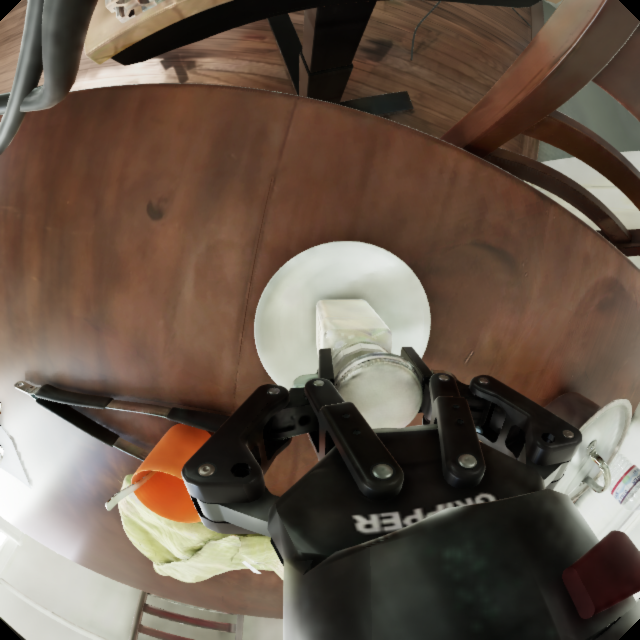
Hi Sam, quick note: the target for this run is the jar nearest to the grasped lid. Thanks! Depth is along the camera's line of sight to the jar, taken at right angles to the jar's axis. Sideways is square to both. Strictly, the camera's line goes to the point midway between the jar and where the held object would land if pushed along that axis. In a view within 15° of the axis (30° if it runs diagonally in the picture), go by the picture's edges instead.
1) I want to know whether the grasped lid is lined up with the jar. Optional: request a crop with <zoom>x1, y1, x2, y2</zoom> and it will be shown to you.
<zoom>300, 300, 470, 470</zoom>
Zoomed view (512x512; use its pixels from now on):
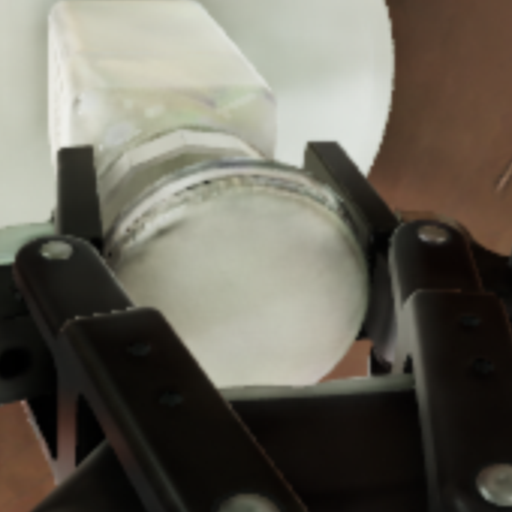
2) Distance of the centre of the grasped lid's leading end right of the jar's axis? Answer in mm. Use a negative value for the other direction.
3.0
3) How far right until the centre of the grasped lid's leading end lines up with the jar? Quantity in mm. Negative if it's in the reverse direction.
-3.0
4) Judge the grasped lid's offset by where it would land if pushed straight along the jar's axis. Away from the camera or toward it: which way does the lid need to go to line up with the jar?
away
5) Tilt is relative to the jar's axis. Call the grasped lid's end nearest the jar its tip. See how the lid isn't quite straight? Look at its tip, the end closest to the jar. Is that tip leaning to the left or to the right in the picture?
Right
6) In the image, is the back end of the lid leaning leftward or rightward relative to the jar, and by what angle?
Leftward, 3°
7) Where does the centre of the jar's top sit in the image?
(193, 242)
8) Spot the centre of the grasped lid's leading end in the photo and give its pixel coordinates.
(227, 279)
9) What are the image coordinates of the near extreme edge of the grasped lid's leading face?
(181, 165)
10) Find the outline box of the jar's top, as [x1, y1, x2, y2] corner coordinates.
[86, 144, 294, 329]
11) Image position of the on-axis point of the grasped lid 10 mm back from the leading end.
(238, 314)
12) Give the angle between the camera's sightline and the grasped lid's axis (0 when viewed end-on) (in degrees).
34
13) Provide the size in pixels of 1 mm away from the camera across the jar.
4.7
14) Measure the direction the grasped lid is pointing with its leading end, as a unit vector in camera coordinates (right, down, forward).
[0.00, -0.32, 0.95]
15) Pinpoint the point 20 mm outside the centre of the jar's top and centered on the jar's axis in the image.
(217, 302)
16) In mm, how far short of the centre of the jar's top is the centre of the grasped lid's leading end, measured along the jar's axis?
17.4 mm
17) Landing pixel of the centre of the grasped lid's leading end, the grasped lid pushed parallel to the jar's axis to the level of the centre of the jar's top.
(205, 228)
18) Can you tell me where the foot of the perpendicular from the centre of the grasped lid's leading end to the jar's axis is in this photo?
(213, 294)
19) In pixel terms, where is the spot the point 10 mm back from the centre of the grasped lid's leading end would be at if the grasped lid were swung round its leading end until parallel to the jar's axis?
(242, 313)
